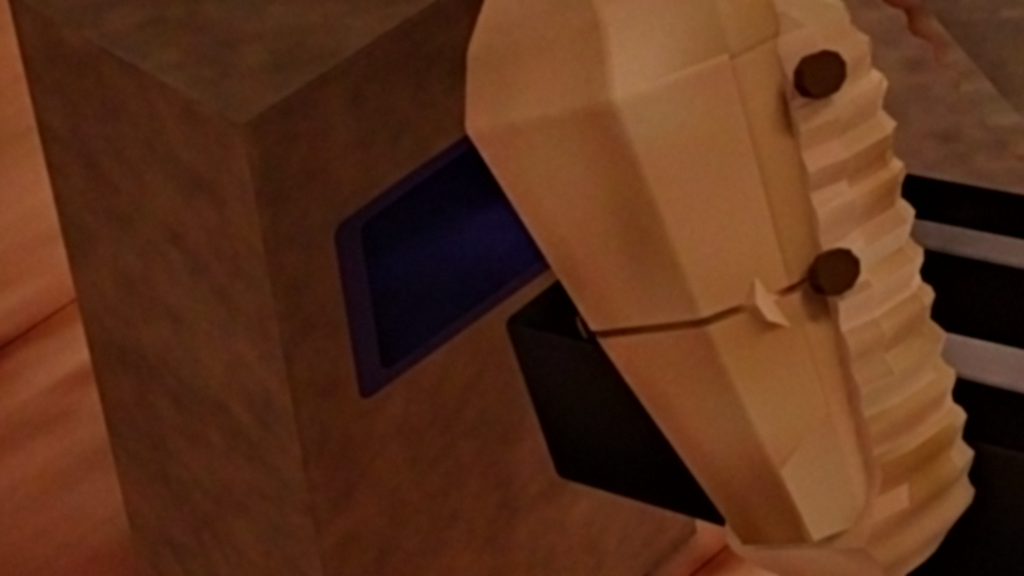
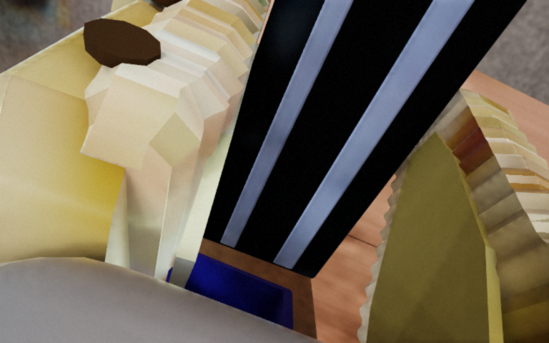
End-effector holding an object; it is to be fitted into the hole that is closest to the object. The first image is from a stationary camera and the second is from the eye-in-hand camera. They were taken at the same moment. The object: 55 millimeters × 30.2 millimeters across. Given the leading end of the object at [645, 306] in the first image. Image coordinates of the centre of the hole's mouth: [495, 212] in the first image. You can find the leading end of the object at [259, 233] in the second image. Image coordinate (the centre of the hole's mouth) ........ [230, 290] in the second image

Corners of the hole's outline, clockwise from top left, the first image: [358, 223], [607, 54], [620, 203], [382, 373]
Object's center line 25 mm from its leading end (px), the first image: [762, 334]
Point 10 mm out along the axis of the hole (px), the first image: [539, 237]
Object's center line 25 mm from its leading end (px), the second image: [280, 195]
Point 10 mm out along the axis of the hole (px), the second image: [238, 275]
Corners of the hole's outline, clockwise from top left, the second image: [185, 251], [283, 290], [282, 337], [164, 291]
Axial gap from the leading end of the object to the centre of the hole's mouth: 33.4 mm
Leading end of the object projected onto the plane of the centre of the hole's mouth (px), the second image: [232, 288]
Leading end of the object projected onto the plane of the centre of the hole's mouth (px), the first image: [494, 223]
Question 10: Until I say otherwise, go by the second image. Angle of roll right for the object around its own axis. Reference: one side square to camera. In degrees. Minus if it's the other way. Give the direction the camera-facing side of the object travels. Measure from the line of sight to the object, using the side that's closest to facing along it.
10
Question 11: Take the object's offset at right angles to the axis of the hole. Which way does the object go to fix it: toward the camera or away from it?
Toward the camera, 1.9 mm.
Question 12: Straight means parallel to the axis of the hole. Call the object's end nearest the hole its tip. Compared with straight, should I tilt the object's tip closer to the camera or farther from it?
Closer to the camera.
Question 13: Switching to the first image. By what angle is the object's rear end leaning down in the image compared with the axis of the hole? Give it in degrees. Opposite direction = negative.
-11
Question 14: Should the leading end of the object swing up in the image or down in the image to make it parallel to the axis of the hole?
Up
